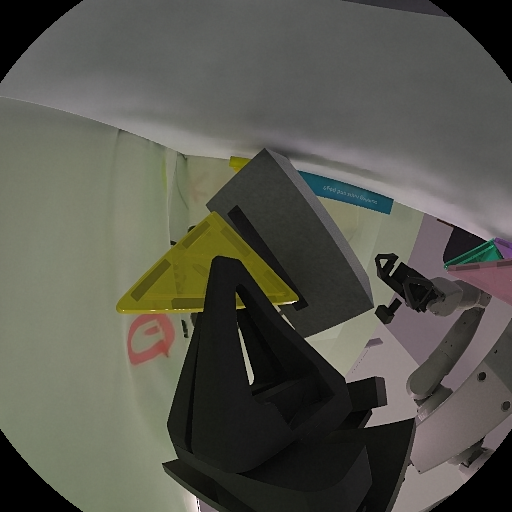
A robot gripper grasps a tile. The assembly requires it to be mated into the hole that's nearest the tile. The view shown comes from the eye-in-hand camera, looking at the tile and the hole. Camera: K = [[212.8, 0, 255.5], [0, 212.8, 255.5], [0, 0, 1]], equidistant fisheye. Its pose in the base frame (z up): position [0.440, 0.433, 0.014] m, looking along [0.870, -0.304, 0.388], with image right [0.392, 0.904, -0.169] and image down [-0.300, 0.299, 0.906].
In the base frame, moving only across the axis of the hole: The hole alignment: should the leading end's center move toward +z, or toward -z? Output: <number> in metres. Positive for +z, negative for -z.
+0.0023
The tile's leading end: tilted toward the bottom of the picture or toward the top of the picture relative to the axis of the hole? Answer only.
up
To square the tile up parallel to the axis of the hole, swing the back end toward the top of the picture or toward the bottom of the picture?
up
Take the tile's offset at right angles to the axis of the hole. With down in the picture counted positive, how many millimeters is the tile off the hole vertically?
-3.0 mm
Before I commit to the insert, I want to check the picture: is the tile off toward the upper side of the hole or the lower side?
It's off toward the upper side in the picture.
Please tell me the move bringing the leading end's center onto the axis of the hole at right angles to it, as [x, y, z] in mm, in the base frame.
[0.0, 4.0, 2.3]
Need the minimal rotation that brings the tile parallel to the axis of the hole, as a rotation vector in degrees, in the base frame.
[0, -13, 9]
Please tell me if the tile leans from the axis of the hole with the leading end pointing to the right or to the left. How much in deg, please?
left, 6°
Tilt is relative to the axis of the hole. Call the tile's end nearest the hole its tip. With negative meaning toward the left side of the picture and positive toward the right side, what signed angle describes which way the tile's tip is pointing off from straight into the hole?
-6°
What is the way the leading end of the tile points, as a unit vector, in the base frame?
[0.96, -0.15, -0.23]
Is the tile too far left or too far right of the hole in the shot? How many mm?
Left, 3.5 mm
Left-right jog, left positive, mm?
-3.5 mm
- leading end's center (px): [256, 258]
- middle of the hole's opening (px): [268, 259]
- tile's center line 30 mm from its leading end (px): [238, 295]
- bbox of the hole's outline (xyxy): [226, 204, 309, 311]
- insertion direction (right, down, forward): [0.39, -0.30, 0.87]
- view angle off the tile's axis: 38°
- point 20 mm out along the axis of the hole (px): [255, 271]
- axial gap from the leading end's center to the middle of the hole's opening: 0.0093 m
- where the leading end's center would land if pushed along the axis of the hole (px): [262, 254]
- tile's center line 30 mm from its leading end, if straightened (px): [230, 280]
